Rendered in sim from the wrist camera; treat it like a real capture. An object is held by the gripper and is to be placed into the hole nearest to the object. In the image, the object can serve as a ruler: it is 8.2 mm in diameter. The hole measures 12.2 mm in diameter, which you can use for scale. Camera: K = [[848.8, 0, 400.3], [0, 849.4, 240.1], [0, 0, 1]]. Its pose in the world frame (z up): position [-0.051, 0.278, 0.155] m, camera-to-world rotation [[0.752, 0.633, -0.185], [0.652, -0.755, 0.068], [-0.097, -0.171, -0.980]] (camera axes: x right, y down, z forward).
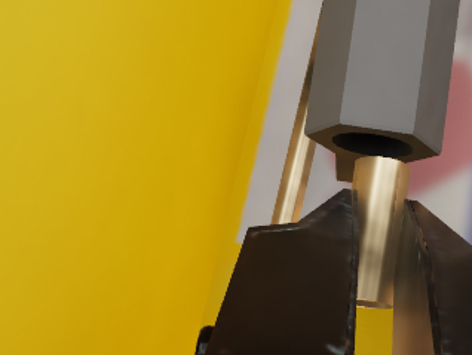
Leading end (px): [382, 166]
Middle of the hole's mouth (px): [372, 145]
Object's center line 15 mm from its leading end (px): [369, 264]
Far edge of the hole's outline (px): [371, 155]
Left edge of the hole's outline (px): [331, 139]
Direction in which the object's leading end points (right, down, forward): [0.12, -0.97, 0.23]
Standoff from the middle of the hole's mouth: 3 mm
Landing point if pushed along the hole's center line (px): [385, 146]

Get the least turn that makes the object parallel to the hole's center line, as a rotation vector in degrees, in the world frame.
[3, 2, 0]

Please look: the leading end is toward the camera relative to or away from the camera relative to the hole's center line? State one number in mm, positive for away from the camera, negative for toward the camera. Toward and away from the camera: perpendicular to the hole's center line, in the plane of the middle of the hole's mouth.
0

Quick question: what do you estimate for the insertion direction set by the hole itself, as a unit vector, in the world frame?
[-0.55, 0.83, 0.00]

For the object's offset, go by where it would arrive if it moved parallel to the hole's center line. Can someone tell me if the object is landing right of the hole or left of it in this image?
It's landing right of it.

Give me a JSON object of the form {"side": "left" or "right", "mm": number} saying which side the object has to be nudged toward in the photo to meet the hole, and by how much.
{"side": "left", "mm": 2}

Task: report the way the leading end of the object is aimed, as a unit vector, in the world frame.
[-0.56, 0.83, -0.07]

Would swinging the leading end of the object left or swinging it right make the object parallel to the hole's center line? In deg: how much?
0 degrees

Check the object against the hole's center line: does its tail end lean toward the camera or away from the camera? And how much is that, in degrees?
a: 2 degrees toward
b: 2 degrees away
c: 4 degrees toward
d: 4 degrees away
c

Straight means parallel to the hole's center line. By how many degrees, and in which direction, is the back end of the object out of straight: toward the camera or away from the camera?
4°, toward the camera
